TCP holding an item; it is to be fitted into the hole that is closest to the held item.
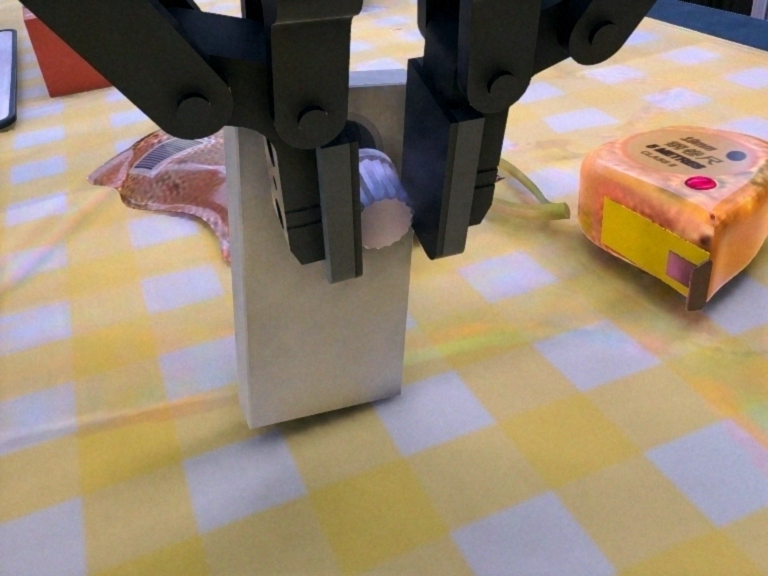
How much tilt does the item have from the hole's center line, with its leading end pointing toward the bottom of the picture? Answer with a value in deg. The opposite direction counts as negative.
-13
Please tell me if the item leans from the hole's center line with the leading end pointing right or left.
Right
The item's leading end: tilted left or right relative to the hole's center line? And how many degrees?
3 degrees right
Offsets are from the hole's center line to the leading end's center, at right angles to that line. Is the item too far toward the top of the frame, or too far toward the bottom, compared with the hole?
Too far toward the bottom
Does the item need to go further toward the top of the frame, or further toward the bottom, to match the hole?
Further toward the top
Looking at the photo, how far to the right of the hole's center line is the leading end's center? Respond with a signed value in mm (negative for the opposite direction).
0.9
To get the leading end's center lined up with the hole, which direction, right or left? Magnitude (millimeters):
0.9 mm left
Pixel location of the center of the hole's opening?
(341, 157)
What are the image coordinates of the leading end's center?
(359, 180)
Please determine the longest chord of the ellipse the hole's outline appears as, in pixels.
76
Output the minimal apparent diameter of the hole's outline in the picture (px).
67
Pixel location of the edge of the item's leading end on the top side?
(361, 148)
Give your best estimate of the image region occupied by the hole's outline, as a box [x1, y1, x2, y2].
[304, 119, 376, 192]
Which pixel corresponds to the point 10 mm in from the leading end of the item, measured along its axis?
(373, 206)
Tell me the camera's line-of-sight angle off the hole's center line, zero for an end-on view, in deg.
28
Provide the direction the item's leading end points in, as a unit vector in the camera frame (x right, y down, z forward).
[-0.33, -0.67, 0.67]
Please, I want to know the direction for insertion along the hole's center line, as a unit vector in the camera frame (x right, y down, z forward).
[-0.40, -0.47, 0.79]
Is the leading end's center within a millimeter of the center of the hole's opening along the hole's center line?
No
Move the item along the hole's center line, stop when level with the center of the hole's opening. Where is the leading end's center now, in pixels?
(345, 167)
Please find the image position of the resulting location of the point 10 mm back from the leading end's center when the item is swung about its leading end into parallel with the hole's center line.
(376, 196)
